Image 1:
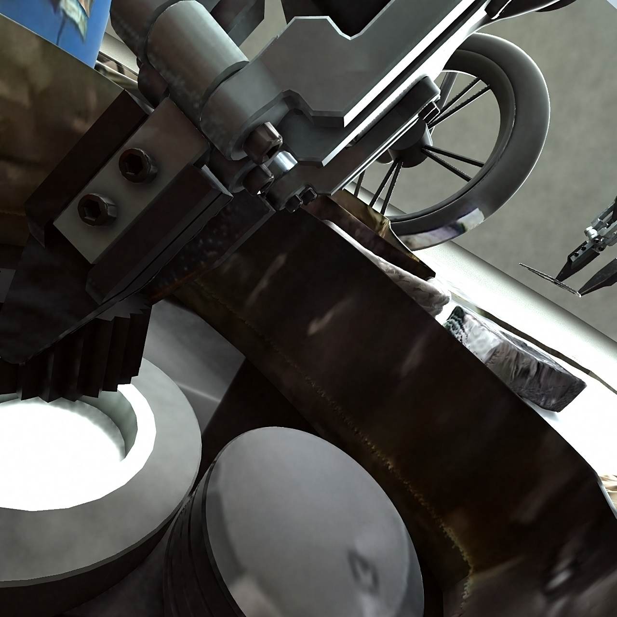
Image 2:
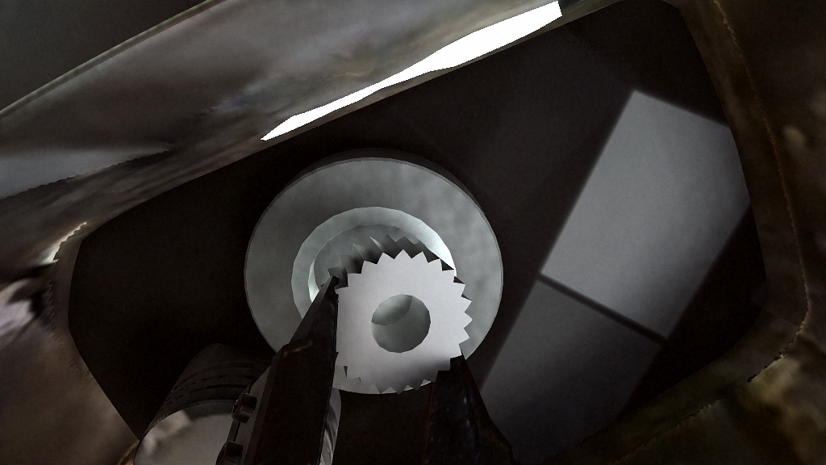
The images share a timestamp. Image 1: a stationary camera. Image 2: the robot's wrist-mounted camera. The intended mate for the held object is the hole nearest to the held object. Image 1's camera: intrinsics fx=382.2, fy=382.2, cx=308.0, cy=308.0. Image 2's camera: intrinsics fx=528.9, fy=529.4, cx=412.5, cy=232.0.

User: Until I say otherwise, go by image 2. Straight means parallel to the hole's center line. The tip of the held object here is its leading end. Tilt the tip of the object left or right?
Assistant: Right
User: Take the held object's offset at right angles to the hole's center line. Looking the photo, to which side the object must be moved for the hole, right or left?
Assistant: Left
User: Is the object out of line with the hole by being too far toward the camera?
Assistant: Yes
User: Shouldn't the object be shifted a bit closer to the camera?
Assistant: No
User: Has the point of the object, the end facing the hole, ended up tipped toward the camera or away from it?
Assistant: Away from it
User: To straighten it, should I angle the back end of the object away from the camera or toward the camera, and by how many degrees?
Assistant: Away from the camera, 9.3 degrees
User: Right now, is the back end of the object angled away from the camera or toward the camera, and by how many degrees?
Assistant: Toward the camera, 9.3 degrees
